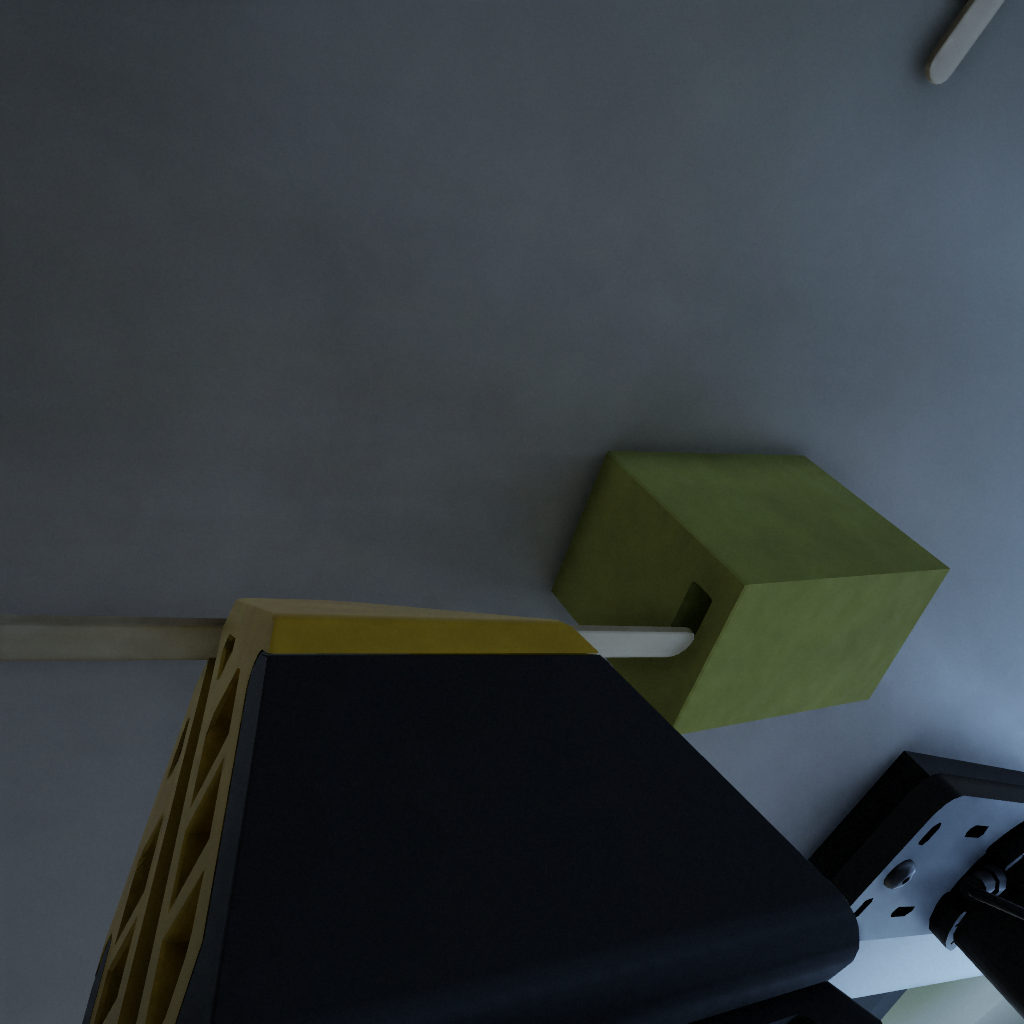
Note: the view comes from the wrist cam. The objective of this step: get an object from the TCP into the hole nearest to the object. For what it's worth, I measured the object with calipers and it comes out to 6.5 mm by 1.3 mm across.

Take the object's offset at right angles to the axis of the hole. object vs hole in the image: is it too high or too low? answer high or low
low

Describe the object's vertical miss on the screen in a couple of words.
Too far down

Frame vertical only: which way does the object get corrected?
Toward the top

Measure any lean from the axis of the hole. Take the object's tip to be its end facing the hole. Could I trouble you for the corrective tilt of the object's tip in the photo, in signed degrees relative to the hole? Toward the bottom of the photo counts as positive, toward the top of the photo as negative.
-5°

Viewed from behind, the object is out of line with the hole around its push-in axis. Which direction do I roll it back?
Counterclockwise

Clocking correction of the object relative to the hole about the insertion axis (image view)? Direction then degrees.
CCW 10 deg

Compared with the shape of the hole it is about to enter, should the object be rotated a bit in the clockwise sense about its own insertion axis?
No

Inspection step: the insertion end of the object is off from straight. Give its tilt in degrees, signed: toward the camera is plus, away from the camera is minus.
-4°

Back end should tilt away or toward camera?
away

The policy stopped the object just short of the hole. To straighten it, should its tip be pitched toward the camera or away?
Its tip should be pitched toward the camera.
